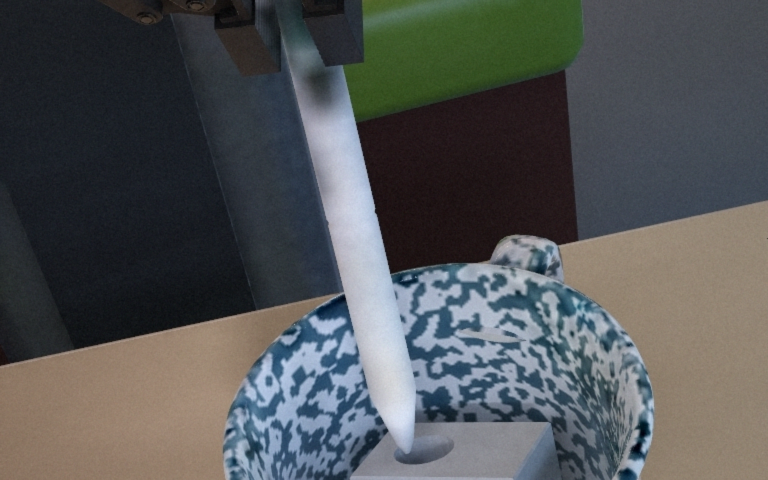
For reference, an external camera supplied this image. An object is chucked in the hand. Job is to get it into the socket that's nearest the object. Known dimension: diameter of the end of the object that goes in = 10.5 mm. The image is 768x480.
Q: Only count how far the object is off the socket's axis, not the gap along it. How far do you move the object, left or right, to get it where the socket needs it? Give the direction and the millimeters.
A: 3.8 mm right
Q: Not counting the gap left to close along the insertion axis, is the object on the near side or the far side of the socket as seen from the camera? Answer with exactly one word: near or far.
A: near
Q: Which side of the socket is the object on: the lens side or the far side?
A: the lens side
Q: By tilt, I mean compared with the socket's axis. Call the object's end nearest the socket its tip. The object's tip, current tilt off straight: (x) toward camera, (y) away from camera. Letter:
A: y
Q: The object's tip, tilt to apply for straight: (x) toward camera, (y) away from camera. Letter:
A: x
